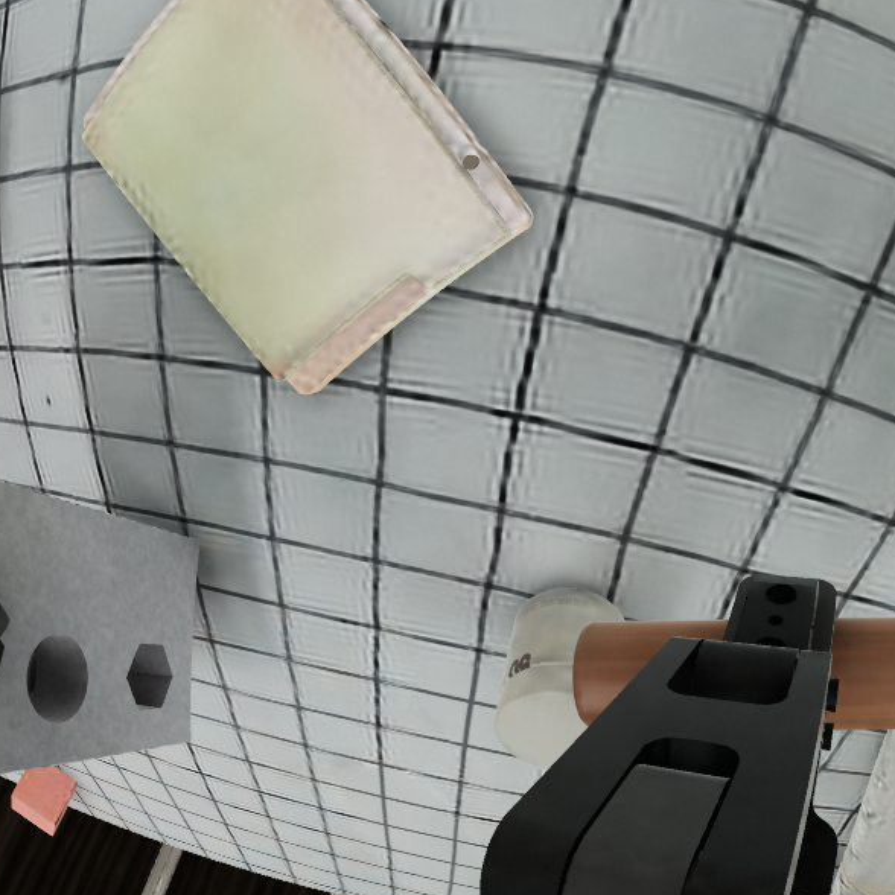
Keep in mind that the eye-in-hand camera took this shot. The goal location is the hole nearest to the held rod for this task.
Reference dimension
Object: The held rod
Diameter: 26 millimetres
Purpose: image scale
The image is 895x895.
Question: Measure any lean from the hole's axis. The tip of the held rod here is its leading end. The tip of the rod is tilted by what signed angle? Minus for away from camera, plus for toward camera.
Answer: -13°

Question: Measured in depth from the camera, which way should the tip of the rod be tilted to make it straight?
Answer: Toward the camera

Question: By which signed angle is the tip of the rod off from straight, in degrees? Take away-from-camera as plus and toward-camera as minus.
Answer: +13°

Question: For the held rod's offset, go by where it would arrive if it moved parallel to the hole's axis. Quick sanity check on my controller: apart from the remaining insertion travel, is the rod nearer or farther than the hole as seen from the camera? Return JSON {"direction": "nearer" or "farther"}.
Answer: {"direction": "farther"}

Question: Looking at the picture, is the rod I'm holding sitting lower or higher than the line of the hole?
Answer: higher

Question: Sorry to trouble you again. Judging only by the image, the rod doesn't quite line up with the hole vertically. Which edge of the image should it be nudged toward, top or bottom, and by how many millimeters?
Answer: Bottom, 12.5 mm
